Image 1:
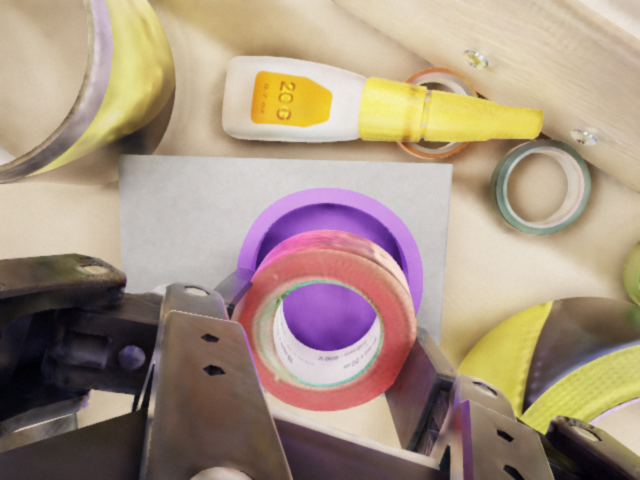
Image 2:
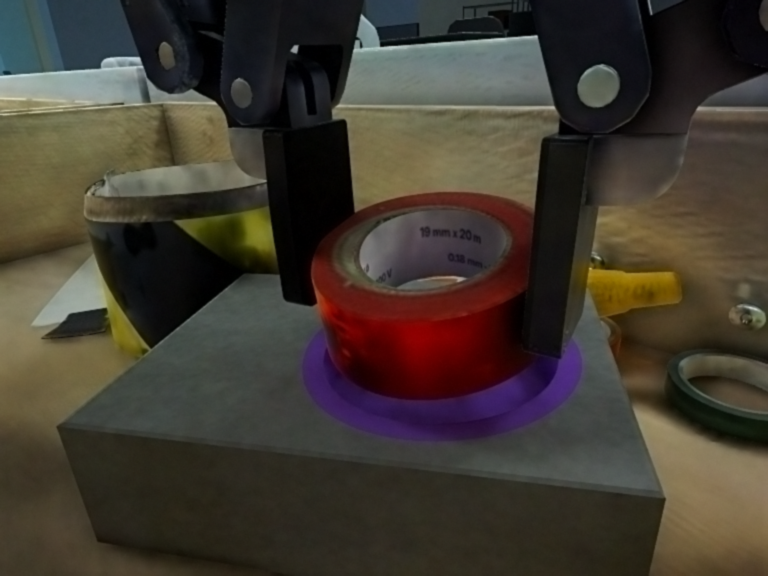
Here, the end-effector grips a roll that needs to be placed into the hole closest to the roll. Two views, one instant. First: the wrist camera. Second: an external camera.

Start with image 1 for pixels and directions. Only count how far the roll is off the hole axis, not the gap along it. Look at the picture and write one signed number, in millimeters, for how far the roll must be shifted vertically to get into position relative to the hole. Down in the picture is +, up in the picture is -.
-4.2 mm

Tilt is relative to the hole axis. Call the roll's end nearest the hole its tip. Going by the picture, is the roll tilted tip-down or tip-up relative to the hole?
tip-up

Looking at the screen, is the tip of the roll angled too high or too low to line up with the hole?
Too high

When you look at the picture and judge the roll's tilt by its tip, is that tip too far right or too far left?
The tip is too far right.

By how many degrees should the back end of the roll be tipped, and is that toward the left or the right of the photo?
4°, toward the right.
